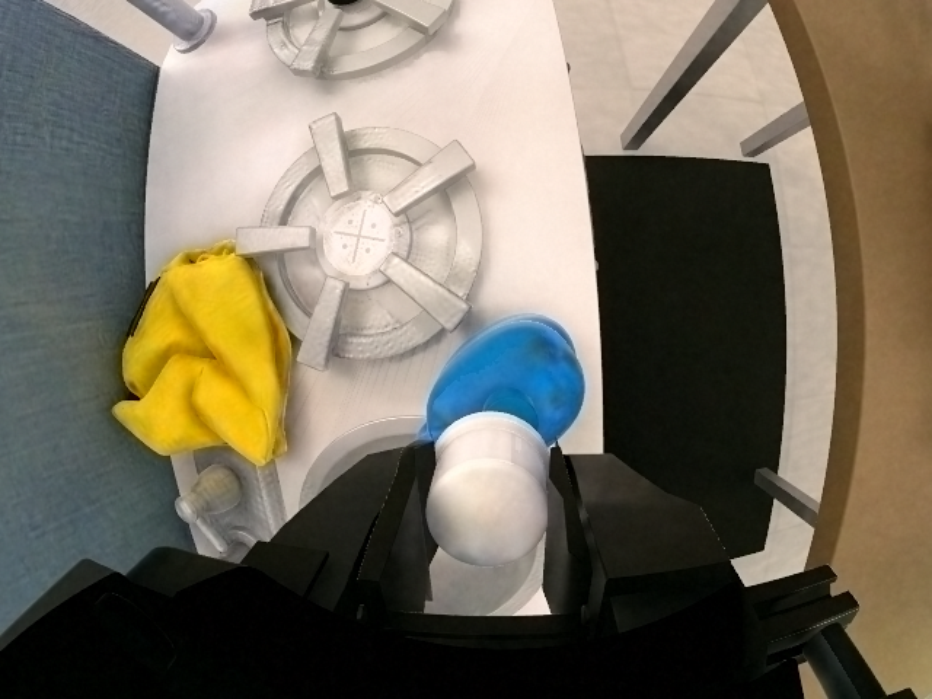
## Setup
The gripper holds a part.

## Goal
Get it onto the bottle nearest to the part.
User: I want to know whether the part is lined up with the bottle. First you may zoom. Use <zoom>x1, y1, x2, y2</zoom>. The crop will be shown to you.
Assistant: <zoom>380, 340, 600, 560</zoom>
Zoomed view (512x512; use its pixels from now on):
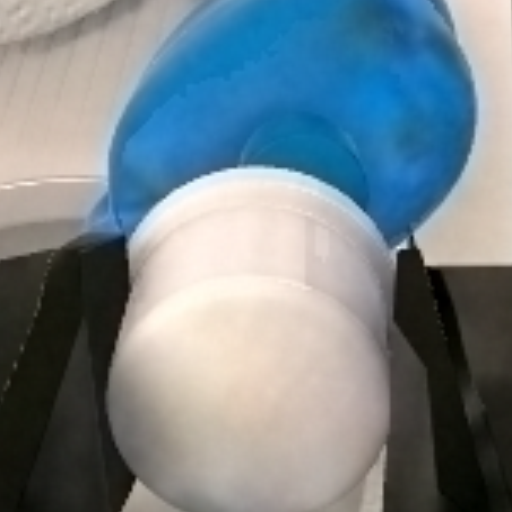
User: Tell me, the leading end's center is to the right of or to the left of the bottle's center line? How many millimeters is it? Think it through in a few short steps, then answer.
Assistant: Leading end at [257, 300], bottle at [302, 198]
Gap along the axis ≈ 25.6 mm
Pushed straight on, it lands at [262, 218]
Its miss has a component of 39.7 px left
Scale that way ≈ 8.71 px/mm
Offset = 39.7 / 8.71 = 4.6 mm
Answer: Left, 4.6 mm
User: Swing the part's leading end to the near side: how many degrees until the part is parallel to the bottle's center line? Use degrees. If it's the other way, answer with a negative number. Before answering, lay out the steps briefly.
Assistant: If it were straight, the part would be seen about 22° from end-on
It's seen about 20° from end-on
Its back end leans 22 - 20 = 2° to the near side, so its leading end points to the far side
Answer: 2
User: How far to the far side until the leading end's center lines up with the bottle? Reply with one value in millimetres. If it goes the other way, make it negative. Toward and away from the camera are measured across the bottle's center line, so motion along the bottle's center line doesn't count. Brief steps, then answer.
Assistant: Leading end at [257, 300], bottle at [302, 198]
Gap along the axis ≈ 25.6 mm
Pushed straight on, it lands at [262, 218]
Its miss has a component of 20.5 px to the far side
Scale that way ≈ 8.25 px/mm
Offset = 20.5 / 8.25 = 2.5 mm
Answer: -2.5
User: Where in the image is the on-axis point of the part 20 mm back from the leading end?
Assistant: [250, 393]
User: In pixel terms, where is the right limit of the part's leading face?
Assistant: [397, 298]
